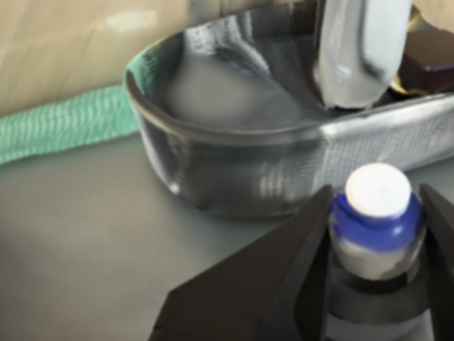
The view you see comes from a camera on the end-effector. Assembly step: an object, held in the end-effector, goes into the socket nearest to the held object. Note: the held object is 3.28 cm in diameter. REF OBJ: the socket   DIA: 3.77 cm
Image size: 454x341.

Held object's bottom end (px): (376, 238)
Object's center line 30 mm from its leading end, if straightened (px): (393, 184)
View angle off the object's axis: 26 degrees
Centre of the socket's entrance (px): (372, 251)
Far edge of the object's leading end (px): (387, 203)

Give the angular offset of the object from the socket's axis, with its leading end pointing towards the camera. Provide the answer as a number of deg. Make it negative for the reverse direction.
-9

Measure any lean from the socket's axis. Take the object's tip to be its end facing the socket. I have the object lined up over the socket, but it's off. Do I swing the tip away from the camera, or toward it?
Toward the camera.

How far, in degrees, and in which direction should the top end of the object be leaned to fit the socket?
6° to the right

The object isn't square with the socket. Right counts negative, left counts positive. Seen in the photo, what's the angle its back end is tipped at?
6°
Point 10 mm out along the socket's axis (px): (377, 237)
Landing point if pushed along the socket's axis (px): (372, 251)

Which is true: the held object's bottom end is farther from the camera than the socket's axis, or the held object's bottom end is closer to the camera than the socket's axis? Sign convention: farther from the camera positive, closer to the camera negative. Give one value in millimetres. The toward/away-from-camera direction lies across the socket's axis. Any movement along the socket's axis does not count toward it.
-0.2
